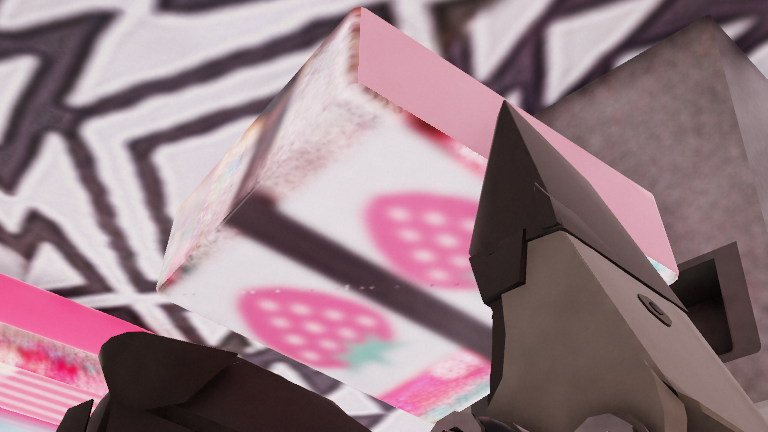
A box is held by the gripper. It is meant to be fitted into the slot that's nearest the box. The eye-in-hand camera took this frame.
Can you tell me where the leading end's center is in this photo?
(541, 318)
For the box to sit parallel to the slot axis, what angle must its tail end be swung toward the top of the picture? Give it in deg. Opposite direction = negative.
-1
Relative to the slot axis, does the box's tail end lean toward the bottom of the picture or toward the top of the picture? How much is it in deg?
up, 1°
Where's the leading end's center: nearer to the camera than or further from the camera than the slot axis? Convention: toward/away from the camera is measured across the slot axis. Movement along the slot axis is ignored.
nearer
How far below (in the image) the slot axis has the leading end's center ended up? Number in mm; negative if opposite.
0.3
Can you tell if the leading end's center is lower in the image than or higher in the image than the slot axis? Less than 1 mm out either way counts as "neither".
neither
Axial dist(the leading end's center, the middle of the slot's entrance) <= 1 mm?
no
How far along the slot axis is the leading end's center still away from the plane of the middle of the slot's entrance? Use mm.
26.8 mm
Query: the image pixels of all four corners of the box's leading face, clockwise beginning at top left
(432, 348), (656, 197), (684, 279), (435, 428)
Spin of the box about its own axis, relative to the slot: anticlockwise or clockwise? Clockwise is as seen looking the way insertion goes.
anticlockwise
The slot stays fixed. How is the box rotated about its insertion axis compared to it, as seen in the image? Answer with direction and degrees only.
counterclockwise 9 degrees
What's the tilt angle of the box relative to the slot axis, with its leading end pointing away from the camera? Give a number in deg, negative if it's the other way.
-6
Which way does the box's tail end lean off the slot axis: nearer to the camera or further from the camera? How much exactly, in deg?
further, 6°
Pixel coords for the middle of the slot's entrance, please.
(594, 349)
